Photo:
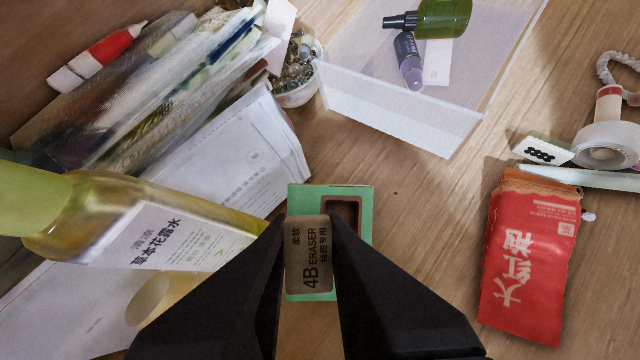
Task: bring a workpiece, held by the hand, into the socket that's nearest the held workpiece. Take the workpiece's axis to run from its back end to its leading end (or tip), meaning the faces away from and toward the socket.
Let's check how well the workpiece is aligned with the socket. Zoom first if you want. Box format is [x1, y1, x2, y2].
[230, 140, 400, 310]
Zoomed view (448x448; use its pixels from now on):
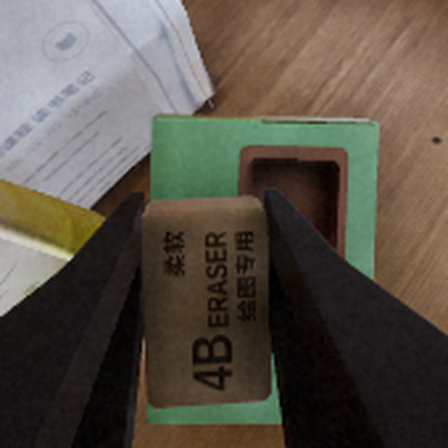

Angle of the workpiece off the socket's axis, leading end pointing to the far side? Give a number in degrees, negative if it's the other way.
0

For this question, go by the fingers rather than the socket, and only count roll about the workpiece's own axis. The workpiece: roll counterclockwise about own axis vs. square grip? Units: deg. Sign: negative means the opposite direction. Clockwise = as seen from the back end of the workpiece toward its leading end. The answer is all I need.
1

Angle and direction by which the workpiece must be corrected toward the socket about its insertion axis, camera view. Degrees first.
3° clockwise

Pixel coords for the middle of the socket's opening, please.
(291, 230)

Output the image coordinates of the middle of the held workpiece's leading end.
(206, 284)

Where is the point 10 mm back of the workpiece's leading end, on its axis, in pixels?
(206, 303)

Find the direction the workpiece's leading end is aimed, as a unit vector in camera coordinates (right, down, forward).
[-0.06, -0.05, 1.00]

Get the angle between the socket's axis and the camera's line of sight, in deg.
17

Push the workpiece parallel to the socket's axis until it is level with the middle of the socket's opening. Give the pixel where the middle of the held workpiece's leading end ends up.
(207, 239)
